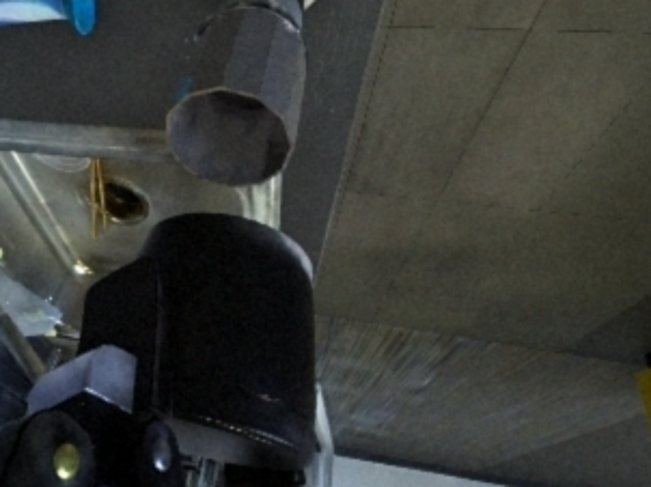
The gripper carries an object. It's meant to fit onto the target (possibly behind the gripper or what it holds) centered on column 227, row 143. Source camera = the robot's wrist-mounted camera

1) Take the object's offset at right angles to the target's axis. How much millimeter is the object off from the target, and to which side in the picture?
8.8 mm to the right

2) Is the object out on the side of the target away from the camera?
No

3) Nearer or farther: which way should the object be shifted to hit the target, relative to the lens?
Farther
